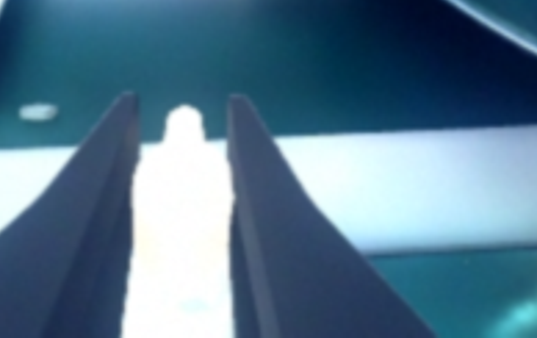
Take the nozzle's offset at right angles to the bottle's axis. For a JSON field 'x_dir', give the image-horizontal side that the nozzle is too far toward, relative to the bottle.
left

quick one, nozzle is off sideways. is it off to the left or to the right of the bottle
to the left

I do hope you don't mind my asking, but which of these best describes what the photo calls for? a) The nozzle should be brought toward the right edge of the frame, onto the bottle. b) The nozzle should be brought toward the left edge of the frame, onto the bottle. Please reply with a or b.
a

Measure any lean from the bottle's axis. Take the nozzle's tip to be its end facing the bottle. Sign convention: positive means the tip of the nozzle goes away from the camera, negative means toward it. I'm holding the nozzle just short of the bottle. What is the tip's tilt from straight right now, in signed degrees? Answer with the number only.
3

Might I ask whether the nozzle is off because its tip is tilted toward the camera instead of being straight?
No

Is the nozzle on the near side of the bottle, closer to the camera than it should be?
No

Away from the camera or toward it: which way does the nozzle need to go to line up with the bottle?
toward

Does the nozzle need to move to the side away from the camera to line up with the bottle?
No
